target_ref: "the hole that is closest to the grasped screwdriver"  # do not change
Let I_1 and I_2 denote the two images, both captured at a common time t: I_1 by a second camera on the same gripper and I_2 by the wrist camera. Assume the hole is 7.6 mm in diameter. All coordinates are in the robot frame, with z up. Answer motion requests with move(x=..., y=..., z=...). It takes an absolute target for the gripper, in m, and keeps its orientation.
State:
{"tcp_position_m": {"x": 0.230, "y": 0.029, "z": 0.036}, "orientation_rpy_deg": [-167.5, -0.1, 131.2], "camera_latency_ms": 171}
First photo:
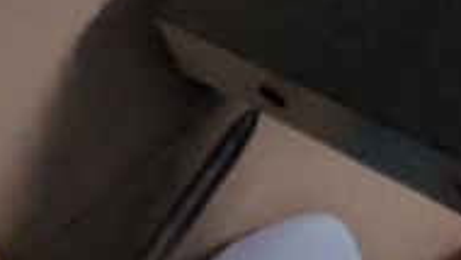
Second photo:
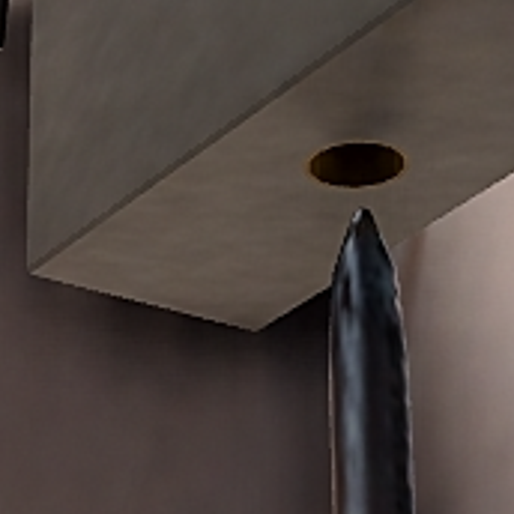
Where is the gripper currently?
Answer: {"x": 0.230, "y": 0.029, "z": 0.036}
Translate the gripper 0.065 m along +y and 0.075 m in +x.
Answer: move(x=0.305, y=0.094, z=0.036)
